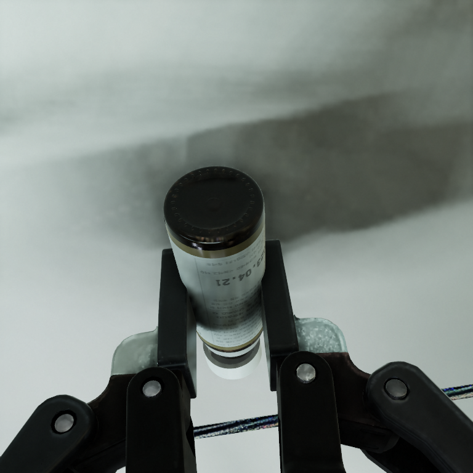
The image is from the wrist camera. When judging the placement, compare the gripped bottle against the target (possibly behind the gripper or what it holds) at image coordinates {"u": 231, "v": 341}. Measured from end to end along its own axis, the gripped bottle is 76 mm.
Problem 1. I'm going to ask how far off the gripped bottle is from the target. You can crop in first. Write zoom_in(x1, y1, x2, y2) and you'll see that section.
zoom_in(120, 150, 350, 380)
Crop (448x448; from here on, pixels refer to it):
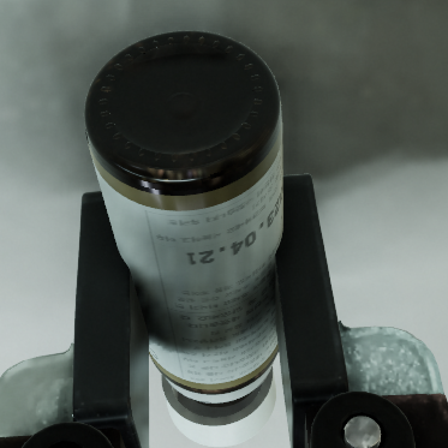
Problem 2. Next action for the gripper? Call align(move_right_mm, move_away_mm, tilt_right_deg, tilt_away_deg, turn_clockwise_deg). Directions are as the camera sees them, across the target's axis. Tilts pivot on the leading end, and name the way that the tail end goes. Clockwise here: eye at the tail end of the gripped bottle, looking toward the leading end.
align(-0.7, 1.6, -2, 5, 0)
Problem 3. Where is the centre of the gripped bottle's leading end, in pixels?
(219, 365)
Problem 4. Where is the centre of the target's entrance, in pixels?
(216, 373)
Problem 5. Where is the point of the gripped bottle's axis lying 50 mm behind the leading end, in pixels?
(198, 217)
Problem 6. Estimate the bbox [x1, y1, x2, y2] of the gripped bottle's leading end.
[175, 325, 263, 407]
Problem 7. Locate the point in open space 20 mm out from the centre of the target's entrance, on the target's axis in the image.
(204, 318)
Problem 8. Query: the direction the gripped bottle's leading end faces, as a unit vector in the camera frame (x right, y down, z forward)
[0.05, 0.59, 0.80]
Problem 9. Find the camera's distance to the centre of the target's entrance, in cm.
17.9 cm
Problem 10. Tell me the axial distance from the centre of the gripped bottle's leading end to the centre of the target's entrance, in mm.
5.5 mm
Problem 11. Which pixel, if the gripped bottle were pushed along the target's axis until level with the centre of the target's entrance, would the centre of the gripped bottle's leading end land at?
(222, 379)
